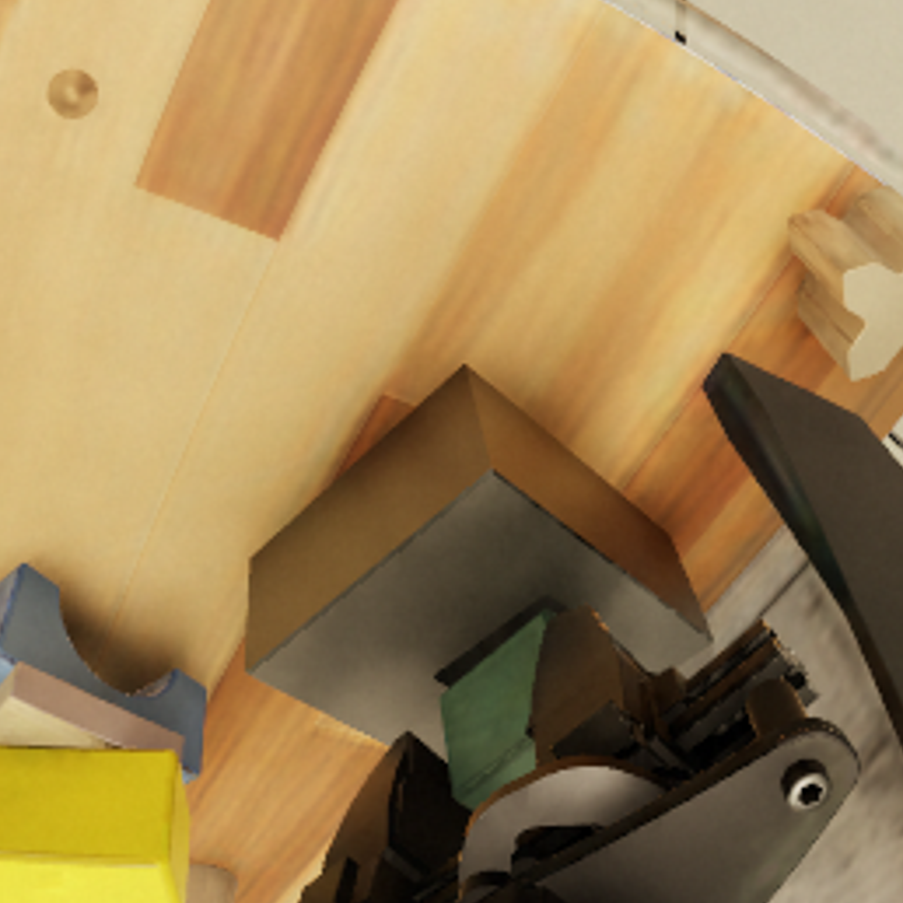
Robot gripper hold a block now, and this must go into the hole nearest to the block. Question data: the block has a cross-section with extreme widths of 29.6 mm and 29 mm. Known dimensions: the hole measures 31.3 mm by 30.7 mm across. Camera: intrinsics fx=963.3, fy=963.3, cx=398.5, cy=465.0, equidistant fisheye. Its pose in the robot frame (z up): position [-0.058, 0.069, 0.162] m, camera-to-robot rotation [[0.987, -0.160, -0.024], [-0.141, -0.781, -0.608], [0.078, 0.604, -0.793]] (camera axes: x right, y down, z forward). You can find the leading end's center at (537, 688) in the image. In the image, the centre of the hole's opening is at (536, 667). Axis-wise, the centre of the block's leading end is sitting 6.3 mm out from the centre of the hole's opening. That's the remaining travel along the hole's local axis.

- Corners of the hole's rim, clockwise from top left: (430, 677), (545, 593), (637, 656), (527, 731)
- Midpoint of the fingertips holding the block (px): (514, 716)
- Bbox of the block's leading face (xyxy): [435, 603, 636, 763]
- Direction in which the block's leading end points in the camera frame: [-0.06, -0.43, 0.90]
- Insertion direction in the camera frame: [-0.08, -0.60, 0.79]
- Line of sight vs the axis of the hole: 50.8°
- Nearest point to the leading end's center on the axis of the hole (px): (541, 691)
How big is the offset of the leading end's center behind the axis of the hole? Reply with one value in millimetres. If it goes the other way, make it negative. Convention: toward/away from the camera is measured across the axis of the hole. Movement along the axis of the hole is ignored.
-1.1
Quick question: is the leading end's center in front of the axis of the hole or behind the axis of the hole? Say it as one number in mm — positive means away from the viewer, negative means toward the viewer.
-1.1
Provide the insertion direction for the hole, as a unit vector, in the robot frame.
[0.00, 0.00, -1.00]
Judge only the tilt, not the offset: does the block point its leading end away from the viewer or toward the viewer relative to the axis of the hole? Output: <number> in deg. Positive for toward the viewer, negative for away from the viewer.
-11.7
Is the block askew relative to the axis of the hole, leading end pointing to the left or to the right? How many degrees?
Left, 1.8°
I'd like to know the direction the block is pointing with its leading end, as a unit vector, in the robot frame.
[-0.01, -0.20, -0.98]
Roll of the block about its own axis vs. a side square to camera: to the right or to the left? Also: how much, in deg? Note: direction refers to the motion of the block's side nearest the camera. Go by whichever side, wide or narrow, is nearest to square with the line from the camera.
Left, 29.0°
